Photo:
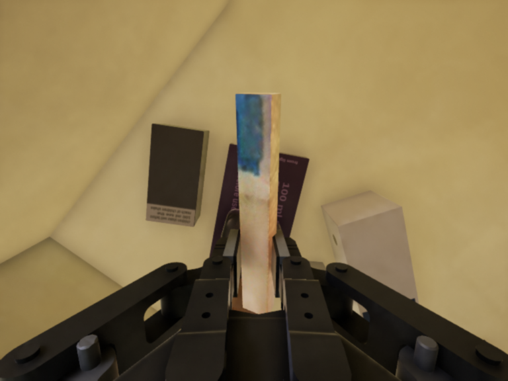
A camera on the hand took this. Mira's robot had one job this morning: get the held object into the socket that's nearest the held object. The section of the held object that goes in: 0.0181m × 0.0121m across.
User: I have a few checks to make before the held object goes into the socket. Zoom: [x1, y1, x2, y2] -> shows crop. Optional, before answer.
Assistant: [170, 220, 310, 360]
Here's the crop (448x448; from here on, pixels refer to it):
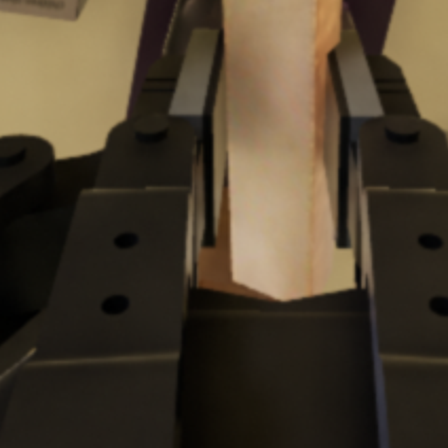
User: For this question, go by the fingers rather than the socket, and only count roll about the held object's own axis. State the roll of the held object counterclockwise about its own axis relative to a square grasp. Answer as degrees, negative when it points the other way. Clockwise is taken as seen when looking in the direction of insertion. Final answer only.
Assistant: -25.7
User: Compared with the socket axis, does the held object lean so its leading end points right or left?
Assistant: Right
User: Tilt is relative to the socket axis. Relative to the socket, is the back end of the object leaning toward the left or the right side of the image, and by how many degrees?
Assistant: Toward the left side, 12.8 degrees
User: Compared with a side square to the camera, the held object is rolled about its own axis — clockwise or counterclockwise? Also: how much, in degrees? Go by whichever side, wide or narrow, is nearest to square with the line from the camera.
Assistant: 24.6 degrees clockwise
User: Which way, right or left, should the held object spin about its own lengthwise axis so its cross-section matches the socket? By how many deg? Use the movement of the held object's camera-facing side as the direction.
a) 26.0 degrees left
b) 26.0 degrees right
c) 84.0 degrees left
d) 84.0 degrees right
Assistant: b
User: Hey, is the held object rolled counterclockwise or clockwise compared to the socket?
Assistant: Clockwise
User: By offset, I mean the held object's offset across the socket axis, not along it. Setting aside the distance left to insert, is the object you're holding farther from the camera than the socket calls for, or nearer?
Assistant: Farther
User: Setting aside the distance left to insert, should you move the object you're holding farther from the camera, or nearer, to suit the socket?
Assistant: Nearer
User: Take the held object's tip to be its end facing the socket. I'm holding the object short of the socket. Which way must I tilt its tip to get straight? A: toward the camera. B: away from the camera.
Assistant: A
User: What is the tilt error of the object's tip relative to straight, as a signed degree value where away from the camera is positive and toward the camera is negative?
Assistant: +12.7°
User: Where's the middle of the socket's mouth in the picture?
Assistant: (242, 310)
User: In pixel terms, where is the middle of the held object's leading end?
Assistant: (282, 275)
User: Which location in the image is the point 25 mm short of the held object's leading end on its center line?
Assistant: (283, 182)
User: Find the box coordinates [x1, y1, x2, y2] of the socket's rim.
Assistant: [195, 278, 288, 345]
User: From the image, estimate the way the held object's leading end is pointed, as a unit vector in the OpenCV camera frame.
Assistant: [0.00, 0.92, 0.40]
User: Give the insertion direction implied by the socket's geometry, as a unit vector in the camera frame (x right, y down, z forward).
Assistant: [-0.27, 0.93, 0.24]
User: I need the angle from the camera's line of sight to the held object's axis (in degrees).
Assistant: 41.5
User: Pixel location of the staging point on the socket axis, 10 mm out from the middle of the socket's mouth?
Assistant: (255, 269)
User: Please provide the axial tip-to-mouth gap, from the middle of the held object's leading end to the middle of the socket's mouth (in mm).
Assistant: 5
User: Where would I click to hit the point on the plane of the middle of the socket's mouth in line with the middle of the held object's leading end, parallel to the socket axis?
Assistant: (276, 295)
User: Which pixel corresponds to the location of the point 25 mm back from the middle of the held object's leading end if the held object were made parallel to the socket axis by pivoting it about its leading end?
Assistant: (316, 173)
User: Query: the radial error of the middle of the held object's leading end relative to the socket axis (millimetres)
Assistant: 10
